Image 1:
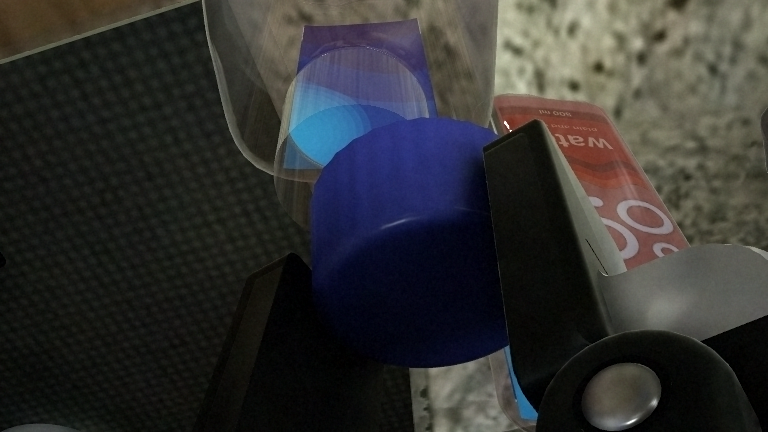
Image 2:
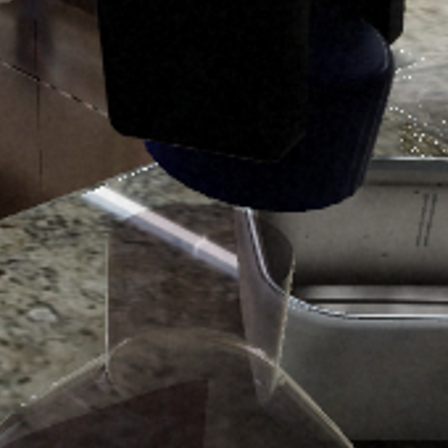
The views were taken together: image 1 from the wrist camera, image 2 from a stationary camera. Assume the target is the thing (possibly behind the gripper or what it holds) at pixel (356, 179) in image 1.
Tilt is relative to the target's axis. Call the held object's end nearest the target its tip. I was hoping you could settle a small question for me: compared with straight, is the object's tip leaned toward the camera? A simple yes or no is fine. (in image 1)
Yes

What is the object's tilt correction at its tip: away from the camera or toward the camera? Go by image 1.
The tip needs 8° away from the camera.

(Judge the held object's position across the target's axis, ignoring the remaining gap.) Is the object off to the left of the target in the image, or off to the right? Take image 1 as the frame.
It's off to the right.

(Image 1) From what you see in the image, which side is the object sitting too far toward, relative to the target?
The right

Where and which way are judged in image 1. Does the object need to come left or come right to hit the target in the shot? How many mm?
Left, 9 mm

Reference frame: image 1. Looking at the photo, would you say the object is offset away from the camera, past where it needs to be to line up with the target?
No

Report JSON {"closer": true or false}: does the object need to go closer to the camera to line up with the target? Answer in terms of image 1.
{"closer": false}

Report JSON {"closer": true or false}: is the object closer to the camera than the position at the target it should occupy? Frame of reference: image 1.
{"closer": true}
